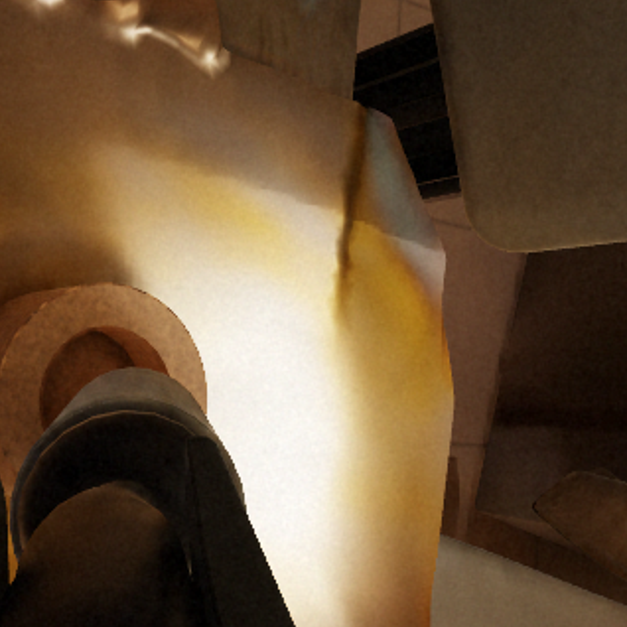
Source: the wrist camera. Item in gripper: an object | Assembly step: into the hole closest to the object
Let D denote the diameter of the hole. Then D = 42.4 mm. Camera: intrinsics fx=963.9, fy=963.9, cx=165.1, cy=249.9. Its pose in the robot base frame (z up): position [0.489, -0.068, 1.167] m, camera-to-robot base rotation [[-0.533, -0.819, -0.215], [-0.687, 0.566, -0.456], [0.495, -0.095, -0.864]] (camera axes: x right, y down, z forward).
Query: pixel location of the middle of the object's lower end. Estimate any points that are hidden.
(134, 443)
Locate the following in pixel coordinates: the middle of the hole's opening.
(108, 400)
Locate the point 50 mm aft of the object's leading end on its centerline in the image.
(137, 477)
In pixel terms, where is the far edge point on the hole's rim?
(172, 409)
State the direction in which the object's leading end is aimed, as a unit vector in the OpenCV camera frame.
[-0.05, 0.06, 1.00]
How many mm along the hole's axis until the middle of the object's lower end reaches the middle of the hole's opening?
14.0 mm
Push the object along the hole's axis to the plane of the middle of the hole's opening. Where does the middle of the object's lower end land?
(111, 439)
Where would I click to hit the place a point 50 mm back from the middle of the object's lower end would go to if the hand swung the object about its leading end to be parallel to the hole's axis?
(238, 461)
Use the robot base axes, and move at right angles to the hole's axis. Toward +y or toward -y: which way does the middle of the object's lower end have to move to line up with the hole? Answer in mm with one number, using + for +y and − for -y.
-6.0
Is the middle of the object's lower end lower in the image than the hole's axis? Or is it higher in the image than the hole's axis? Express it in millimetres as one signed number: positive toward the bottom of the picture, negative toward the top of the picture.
10.8
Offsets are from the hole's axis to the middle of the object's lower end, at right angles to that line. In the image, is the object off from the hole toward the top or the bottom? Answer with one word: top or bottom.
bottom
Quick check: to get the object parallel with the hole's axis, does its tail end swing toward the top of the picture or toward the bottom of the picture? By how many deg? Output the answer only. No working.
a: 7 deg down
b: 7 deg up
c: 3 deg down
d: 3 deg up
b
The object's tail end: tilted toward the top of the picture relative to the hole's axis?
no
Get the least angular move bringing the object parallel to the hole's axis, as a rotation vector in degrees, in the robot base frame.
[23, -14, 0]
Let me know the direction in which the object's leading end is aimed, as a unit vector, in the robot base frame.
[-0.24, -0.39, -0.89]
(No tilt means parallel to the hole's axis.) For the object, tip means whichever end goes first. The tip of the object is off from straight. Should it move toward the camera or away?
toward
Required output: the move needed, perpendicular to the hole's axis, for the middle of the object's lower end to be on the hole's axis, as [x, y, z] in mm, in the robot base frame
[9.3, -6.0, 0.0]
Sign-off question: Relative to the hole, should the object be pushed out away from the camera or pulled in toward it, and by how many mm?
In toward the camera, 2.5 mm
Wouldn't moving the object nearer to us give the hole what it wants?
Yes
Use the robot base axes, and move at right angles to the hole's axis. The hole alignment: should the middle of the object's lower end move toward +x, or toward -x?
+x
